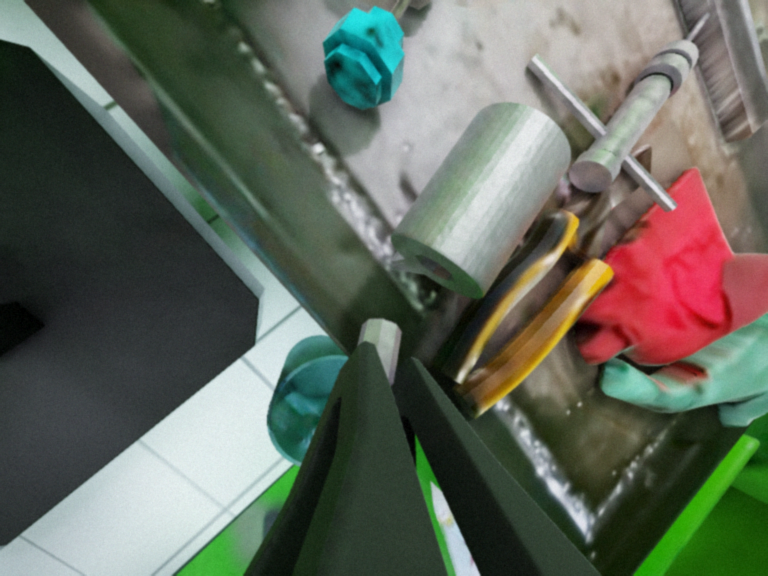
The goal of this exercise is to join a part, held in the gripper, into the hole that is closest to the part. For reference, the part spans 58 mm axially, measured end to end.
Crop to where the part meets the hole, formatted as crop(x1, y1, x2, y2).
crop(340, 210, 490, 360)
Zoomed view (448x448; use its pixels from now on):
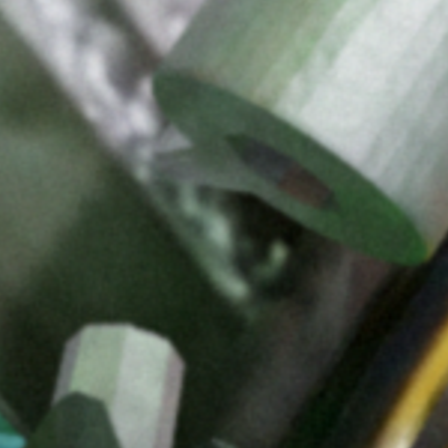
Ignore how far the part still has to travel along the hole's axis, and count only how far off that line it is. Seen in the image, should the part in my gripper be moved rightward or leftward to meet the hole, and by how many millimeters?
Rightward, 3.3 mm
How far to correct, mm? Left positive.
-3.3 mm
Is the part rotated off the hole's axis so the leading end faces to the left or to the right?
Left
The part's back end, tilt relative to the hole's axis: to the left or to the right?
Right
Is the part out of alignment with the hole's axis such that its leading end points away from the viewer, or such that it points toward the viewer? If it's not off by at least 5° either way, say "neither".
Away
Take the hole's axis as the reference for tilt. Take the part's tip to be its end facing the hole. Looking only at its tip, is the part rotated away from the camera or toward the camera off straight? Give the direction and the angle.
Away from the camera, 26°
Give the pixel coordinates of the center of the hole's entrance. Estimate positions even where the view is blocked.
[283, 173]
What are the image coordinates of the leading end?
[126, 347]
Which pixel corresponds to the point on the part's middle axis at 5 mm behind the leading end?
[117, 392]
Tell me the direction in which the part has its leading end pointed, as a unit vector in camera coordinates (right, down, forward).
[0.17, -0.84, 0.51]
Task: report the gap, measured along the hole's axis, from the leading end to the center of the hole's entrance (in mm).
24.5 mm
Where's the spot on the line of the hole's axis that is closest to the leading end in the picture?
[152, 365]
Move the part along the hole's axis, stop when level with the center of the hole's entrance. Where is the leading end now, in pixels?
[257, 155]
